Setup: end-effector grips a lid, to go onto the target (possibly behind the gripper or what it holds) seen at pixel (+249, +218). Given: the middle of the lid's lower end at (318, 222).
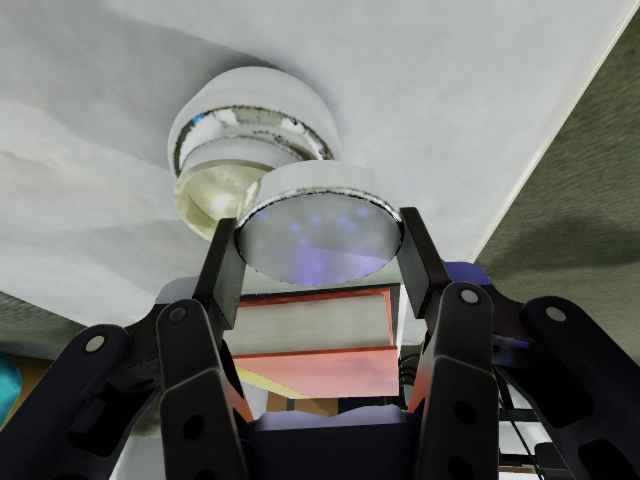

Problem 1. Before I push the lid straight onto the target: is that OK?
Not yet. Swing the lid's tail end 4° to the left, pivoting on its leading end. Move the lid 28.4 mm to the left and 9.7 mm further from the camera. Then guide it straight on.
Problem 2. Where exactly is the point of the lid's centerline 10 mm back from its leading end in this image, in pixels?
(319, 243)
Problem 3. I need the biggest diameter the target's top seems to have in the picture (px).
150 px
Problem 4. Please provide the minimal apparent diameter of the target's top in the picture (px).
90 px
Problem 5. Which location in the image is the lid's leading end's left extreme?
(237, 215)
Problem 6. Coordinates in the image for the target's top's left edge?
(173, 207)
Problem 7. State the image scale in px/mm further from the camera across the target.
1.5
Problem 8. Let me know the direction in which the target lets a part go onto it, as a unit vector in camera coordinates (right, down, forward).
[0.04, -0.82, 0.58]
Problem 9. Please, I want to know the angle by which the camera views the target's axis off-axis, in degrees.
52°
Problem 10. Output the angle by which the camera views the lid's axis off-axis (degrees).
51°
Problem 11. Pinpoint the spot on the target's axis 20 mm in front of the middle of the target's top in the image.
(240, 258)
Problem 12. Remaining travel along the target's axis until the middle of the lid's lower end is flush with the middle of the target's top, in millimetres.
4.5 mm
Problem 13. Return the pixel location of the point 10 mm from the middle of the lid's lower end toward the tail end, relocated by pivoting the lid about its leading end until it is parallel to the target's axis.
(317, 243)
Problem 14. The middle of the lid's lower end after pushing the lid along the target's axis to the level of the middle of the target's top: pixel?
(319, 214)
